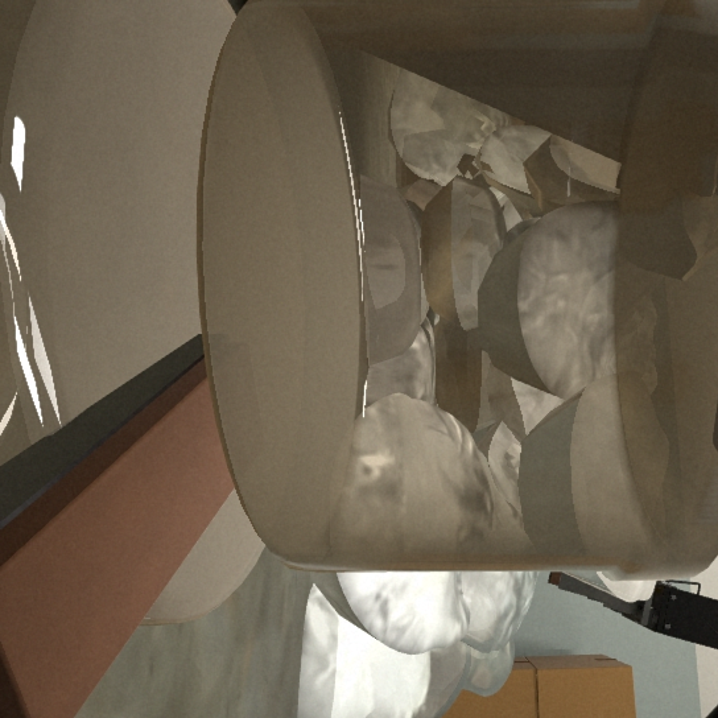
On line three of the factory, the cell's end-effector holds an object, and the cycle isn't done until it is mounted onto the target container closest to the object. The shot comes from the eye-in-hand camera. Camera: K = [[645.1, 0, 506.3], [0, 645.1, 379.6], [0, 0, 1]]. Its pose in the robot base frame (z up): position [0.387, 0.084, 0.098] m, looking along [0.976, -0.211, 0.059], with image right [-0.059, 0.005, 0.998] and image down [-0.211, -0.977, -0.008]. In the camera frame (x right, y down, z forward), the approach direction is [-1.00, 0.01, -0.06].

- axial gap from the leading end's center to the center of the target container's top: 9.9 mm
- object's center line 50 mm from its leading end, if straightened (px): (600, 295)
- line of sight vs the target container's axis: 70°

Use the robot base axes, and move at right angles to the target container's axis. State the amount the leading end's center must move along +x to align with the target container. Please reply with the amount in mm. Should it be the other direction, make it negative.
-9.9

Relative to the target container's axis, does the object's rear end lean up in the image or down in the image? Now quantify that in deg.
0°
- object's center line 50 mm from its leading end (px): (601, 294)

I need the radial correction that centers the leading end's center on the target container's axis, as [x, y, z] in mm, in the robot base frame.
[-9.9, 0.7, 0.0]

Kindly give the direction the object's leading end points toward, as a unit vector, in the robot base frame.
[0.03, -0.01, -1.00]

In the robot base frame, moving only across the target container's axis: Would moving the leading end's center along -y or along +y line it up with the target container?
+y
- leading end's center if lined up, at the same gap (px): (294, 296)
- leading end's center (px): (310, 295)
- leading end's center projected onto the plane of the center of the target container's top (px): (251, 295)

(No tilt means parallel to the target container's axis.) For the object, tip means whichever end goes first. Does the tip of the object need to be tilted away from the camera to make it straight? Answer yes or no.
no

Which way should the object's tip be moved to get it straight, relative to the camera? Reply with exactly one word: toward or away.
toward

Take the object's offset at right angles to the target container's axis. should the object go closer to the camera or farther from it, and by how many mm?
closer to the camera, 10.0 mm

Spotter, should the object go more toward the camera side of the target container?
Yes
